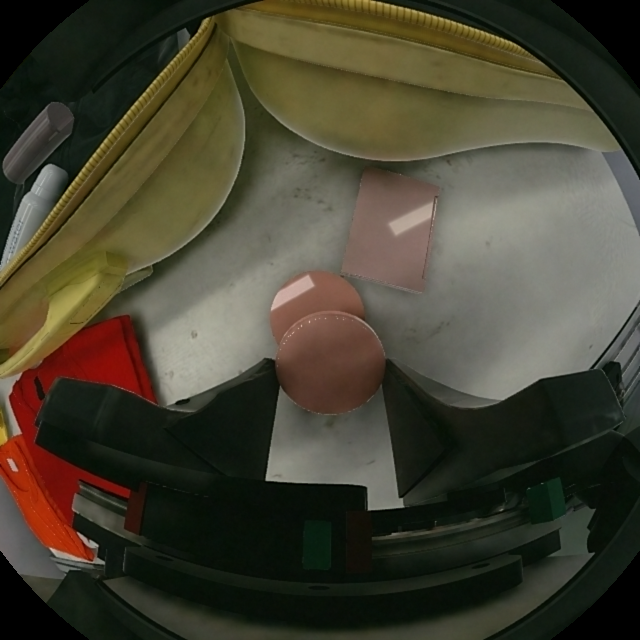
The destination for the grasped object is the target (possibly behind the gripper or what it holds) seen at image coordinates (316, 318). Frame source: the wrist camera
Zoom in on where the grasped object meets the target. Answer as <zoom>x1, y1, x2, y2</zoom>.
<zoom>200, 210, 500, 510</zoom>
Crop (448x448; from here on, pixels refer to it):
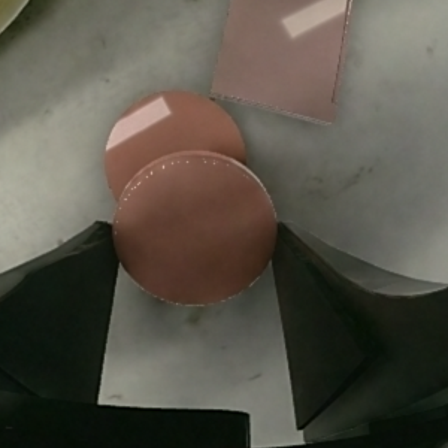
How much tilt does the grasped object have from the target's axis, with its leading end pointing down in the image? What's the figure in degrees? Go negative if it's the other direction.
-13.1
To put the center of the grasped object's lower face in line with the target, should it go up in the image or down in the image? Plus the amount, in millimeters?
up, 23.4 mm
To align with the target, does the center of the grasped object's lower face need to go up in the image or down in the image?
up
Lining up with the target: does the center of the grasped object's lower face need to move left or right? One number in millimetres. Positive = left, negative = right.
+7.9
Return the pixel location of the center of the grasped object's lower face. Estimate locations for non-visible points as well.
[194, 228]
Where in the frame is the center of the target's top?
[174, 161]
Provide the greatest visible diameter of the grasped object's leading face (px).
158 px
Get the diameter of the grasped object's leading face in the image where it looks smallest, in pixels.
144 px
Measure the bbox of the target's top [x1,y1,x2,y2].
[103, 89, 247, 233]
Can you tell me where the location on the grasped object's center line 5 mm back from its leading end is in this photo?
[194, 234]
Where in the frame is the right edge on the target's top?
[247, 161]
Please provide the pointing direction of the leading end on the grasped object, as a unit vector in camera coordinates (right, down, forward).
[0.02, -0.25, 0.97]
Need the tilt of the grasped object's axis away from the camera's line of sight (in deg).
23.3°
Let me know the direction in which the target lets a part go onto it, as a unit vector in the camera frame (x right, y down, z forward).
[0.04, -0.02, 1.00]
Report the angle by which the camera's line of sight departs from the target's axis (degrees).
2.9°
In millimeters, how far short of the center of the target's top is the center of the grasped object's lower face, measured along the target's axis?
Unclear from nearly end-on: about 4 to 21 mm. A side view would help.
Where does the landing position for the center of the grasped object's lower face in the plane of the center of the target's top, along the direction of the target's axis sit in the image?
[194, 220]
